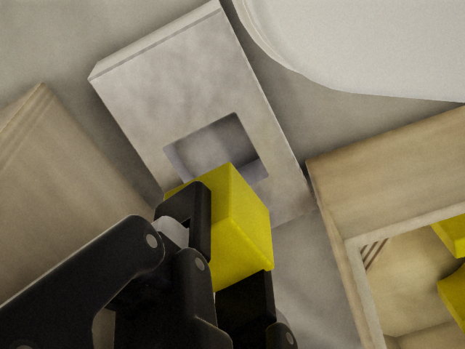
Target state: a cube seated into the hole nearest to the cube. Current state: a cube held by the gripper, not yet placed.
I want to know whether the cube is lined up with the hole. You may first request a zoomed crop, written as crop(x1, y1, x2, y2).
crop(80, 59, 370, 349)
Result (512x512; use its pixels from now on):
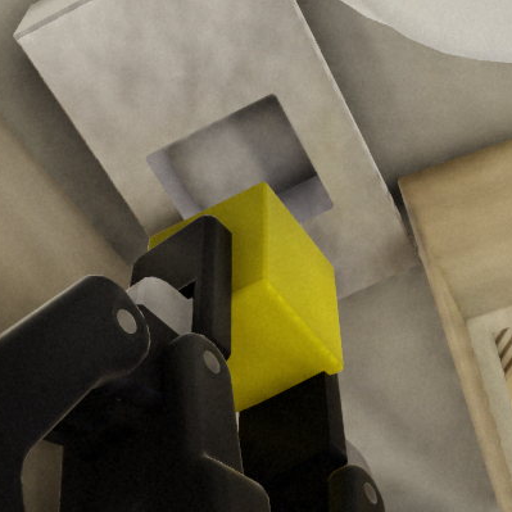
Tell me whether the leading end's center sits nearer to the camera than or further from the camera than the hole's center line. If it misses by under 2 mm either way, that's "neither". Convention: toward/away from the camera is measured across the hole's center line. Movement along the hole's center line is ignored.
further
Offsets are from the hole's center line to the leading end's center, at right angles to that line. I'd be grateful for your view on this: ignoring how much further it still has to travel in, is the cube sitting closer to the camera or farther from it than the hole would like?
farther
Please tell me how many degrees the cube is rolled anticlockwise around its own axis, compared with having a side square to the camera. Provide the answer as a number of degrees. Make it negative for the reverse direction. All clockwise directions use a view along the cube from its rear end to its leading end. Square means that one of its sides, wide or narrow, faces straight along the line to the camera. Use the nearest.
34
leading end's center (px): (242, 251)
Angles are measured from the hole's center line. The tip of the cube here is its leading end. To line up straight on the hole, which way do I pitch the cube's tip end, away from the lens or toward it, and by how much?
Away from the lens, 11°
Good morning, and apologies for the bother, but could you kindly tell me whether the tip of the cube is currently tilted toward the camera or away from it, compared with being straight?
Toward
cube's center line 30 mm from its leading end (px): (241, 356)
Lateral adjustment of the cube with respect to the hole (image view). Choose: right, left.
Right
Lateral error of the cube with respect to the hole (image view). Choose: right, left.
Left
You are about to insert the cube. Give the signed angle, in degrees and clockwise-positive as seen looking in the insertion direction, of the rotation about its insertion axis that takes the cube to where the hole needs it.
+6°
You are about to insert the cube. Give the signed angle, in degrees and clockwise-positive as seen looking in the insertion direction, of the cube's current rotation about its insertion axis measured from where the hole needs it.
-6°
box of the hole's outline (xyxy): [143, 92, 335, 264]
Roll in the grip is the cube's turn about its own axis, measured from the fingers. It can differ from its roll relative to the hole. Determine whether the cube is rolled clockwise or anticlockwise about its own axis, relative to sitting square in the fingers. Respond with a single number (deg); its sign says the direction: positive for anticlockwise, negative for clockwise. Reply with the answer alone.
-6
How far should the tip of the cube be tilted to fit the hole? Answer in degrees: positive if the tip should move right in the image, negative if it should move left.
-5°
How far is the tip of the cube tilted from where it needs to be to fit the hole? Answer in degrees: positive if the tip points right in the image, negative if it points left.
+5°
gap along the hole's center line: 7 mm
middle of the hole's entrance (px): (241, 182)
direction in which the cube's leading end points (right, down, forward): [-0.01, -0.64, 0.77]
